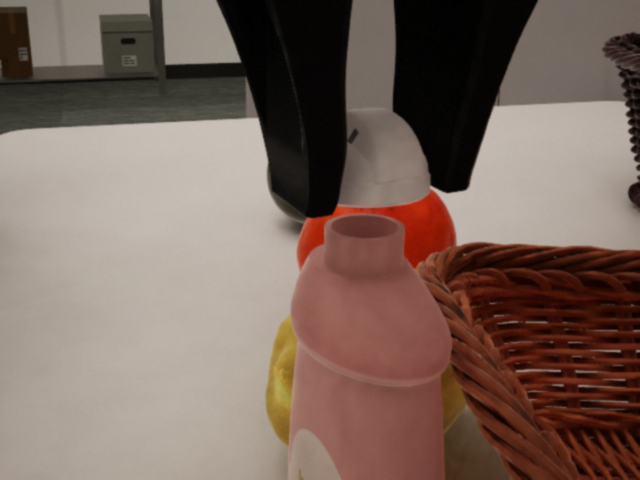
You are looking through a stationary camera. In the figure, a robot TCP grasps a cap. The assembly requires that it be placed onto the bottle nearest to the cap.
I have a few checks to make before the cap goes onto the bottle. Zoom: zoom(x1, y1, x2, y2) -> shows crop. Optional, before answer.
zoom(300, 70, 520, 290)
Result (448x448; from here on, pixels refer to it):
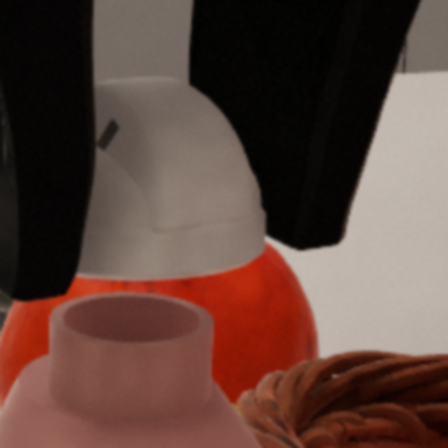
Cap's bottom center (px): (138, 253)
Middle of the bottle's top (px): (131, 318)
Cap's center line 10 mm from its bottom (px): (138, 165)
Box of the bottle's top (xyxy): [50, 292, 213, 346]
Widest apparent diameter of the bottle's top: 163 px
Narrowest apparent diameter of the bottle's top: 55 px
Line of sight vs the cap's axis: 78°
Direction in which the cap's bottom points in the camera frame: [0.02, 0.96, 0.26]
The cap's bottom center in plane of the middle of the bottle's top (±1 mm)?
No
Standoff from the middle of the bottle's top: 9.0 mm
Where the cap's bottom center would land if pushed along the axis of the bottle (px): (136, 329)
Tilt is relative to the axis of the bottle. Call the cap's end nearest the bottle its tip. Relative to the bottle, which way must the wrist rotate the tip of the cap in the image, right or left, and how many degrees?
Left, 2 degrees
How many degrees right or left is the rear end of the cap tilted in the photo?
2° left.
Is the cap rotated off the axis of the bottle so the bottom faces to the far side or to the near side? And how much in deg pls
Near side, 5°
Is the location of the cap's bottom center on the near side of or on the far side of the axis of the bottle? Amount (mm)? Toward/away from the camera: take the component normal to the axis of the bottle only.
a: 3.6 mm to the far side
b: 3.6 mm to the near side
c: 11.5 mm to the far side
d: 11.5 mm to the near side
b
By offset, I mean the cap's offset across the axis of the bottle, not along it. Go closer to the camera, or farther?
Farther.
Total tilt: 6°
